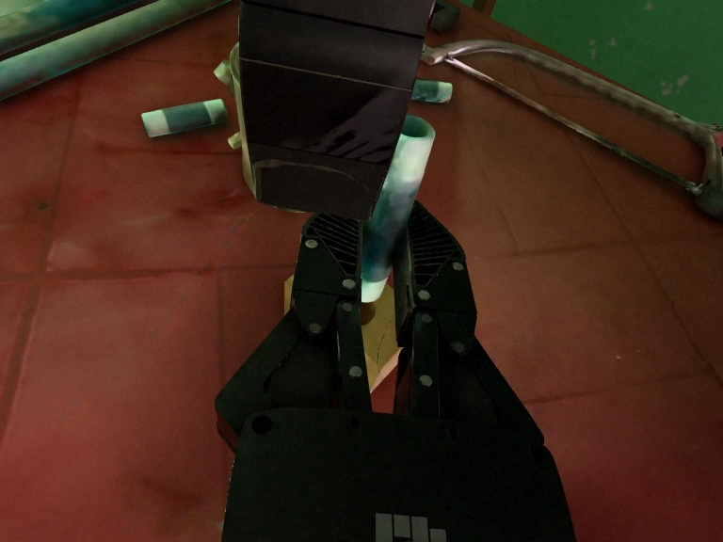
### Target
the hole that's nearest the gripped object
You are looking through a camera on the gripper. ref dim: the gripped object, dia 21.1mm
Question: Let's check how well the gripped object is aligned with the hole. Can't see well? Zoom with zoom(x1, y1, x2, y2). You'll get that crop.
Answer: zoom(250, 130, 490, 370)
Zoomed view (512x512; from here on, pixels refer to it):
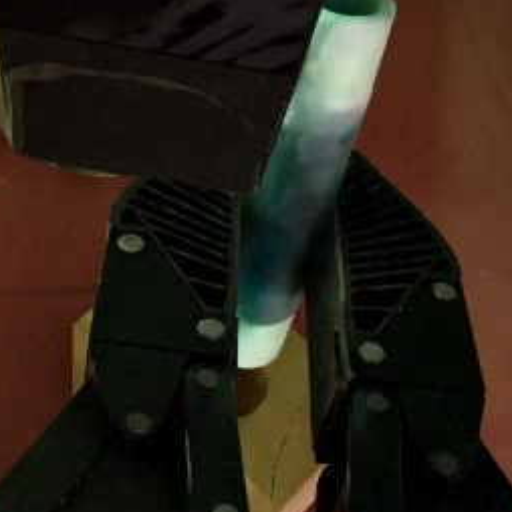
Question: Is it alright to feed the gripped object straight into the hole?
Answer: Not yet. Tilt the gripped object's rear end 10° toward the viewer, pivoting on its bottom. Shift the gripped object 6.4 mm away from the viewer. Then guide it straight in.
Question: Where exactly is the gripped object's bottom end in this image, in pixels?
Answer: [241, 338]
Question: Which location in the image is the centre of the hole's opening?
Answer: [227, 381]
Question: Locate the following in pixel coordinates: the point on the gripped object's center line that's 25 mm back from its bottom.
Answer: [262, 266]
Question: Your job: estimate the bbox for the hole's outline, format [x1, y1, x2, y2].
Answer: [186, 346, 267, 418]
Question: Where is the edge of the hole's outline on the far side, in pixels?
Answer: [237, 348]
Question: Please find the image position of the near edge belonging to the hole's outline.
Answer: [216, 416]
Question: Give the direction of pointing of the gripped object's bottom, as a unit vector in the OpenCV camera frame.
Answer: [-0.18, 0.68, 0.71]
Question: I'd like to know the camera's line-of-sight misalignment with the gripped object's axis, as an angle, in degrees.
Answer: 42
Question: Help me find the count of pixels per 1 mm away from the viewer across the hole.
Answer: 3.1
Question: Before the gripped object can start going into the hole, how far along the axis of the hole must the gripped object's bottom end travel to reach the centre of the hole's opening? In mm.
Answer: 33.7 mm
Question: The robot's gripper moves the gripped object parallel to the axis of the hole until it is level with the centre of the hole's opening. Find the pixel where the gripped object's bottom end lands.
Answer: [221, 401]
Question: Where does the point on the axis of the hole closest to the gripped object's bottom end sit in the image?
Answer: [247, 317]
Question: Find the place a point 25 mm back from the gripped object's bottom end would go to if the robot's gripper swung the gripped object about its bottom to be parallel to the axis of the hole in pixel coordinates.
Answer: [259, 280]
